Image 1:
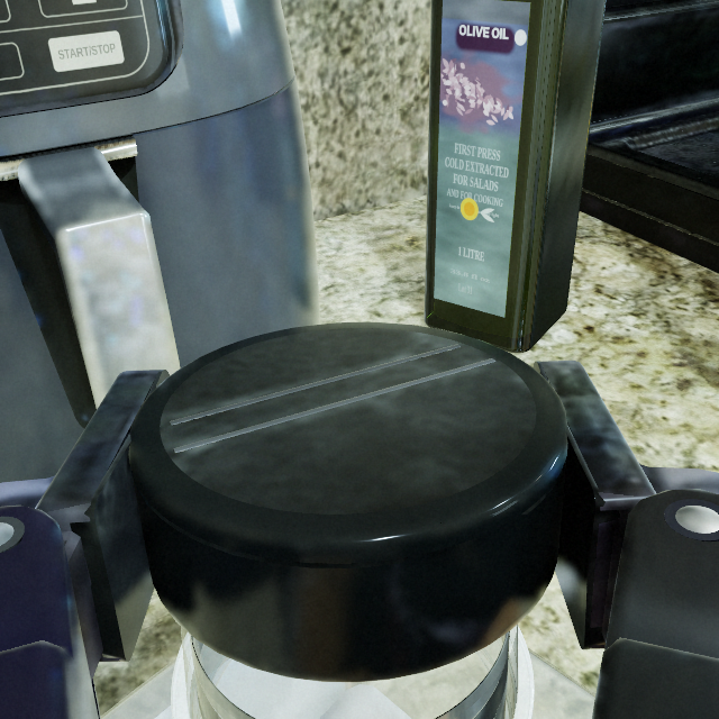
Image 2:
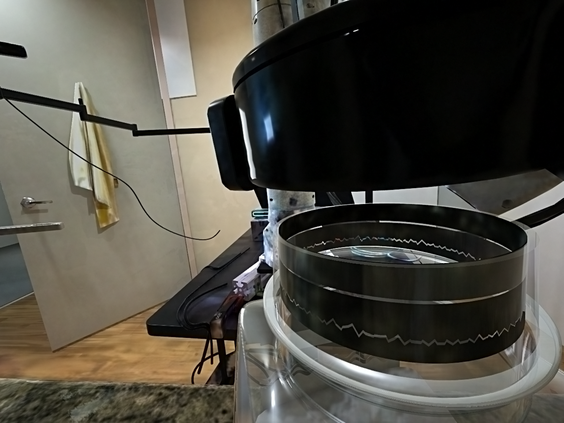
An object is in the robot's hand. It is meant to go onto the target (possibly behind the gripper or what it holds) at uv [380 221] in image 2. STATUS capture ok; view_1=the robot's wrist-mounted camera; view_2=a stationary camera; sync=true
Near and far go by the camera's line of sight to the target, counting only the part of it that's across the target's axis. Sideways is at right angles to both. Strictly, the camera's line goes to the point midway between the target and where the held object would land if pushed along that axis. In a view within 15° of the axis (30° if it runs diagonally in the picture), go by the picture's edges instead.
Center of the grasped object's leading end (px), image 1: [353, 526]
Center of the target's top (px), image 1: [349, 594]
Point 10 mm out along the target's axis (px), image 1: [347, 544]
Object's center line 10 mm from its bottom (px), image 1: [350, 465]
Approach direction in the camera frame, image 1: [0.02, 0.85, 0.53]
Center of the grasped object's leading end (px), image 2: [375, 162]
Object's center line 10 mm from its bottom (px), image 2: [374, 112]
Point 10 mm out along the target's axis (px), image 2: [380, 176]
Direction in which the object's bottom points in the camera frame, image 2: [0.13, 0.95, 0.28]
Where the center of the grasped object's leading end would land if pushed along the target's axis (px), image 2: [375, 221]
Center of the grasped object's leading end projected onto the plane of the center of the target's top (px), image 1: [356, 593]
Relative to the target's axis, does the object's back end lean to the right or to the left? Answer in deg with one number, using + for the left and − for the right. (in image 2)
0.9
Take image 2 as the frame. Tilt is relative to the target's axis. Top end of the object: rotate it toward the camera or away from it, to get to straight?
Away
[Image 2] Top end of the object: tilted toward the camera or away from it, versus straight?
Toward
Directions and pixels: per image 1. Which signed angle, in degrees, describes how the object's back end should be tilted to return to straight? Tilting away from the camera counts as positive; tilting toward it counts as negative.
-6.1°
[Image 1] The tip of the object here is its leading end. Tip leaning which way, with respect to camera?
Toward the camera.
